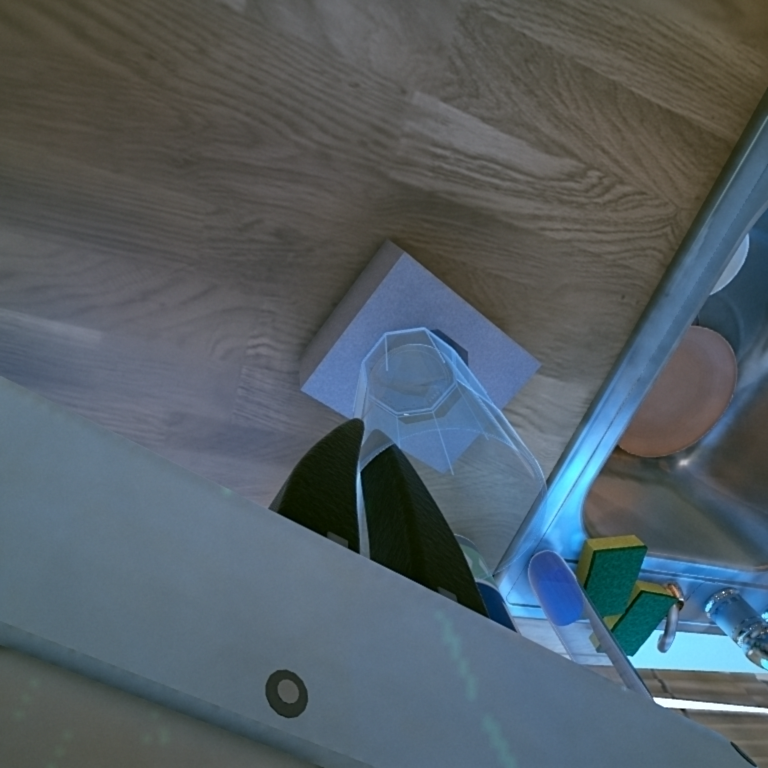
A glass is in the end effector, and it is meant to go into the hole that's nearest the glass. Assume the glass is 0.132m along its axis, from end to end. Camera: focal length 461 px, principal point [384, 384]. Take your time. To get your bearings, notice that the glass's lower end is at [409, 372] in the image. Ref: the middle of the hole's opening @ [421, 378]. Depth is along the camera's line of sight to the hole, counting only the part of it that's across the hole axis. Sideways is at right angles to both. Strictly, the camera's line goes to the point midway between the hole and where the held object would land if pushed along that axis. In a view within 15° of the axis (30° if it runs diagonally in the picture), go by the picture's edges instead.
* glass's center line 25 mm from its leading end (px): [413, 389]
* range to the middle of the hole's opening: 30.1 cm
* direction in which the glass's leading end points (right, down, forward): [-0.05, -0.43, 0.90]
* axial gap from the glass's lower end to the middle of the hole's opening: 4 mm
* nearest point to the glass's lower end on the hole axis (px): [423, 381]
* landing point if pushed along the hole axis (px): [408, 369]

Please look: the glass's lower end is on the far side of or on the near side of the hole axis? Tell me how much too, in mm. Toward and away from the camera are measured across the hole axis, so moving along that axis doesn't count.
11 mm to the near side

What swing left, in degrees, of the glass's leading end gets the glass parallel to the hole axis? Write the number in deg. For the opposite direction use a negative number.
7

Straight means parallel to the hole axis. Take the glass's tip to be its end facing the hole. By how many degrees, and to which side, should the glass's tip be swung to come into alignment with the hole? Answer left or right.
7 degrees, left
